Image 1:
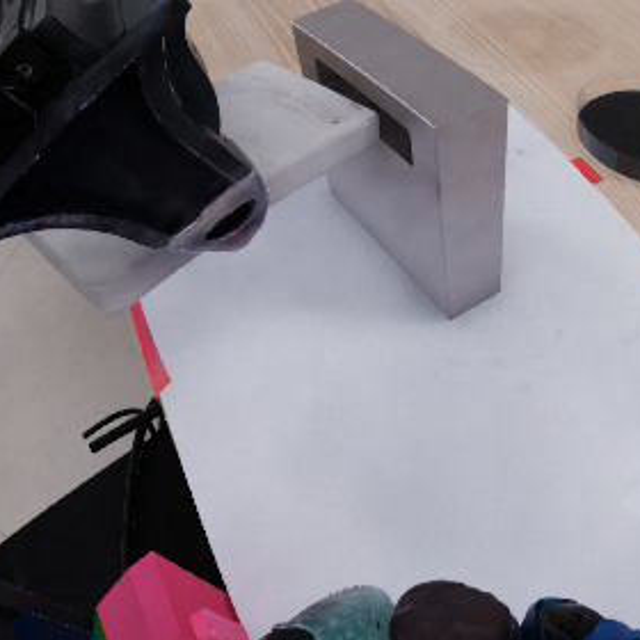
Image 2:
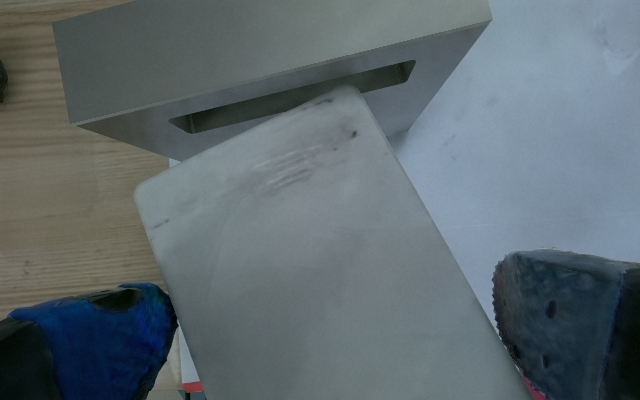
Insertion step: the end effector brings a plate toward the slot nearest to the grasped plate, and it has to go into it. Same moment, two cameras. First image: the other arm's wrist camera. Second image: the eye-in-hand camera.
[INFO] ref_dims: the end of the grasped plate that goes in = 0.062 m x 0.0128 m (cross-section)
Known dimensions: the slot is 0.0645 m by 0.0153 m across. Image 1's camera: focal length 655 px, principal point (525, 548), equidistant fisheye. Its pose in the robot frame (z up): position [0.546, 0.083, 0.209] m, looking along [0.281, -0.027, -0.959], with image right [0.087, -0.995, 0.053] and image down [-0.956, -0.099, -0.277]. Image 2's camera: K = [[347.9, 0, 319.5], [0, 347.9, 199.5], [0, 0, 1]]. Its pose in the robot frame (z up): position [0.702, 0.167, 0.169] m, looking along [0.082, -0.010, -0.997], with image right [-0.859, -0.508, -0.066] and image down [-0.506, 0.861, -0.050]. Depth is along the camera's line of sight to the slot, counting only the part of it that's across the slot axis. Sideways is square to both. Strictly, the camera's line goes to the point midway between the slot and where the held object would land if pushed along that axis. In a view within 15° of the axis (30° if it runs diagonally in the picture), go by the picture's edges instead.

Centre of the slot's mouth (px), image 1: (360, 107)
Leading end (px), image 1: (319, 96)
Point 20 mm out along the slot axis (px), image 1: (306, 132)
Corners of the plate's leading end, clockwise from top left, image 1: (265, 57), (383, 112), (381, 143), (267, 85)
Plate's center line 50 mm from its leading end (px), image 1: (197, 162)
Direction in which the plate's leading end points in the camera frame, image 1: [0.60, -0.70, 0.39]
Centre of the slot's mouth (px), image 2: (293, 100)
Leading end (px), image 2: (247, 138)
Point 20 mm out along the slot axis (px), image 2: (309, 172)
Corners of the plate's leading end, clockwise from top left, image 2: (128, 182), (351, 75), (350, 100), (155, 194)
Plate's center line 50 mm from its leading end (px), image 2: (330, 318)
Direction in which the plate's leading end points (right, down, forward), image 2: [-0.43, -0.87, 0.22]
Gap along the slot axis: 7.9 mm
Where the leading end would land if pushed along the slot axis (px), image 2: (241, 110)
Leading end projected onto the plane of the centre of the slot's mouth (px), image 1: (340, 87)
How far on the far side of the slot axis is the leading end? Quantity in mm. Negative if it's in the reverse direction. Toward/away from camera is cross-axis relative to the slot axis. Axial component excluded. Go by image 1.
10.4
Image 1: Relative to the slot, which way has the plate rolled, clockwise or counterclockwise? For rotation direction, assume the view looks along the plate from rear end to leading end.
Clockwise
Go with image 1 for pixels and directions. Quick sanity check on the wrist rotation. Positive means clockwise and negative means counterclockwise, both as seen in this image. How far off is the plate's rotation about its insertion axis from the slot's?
3°
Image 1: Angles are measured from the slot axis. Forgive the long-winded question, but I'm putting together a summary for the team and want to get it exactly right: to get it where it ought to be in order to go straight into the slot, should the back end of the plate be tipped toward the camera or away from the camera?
Away
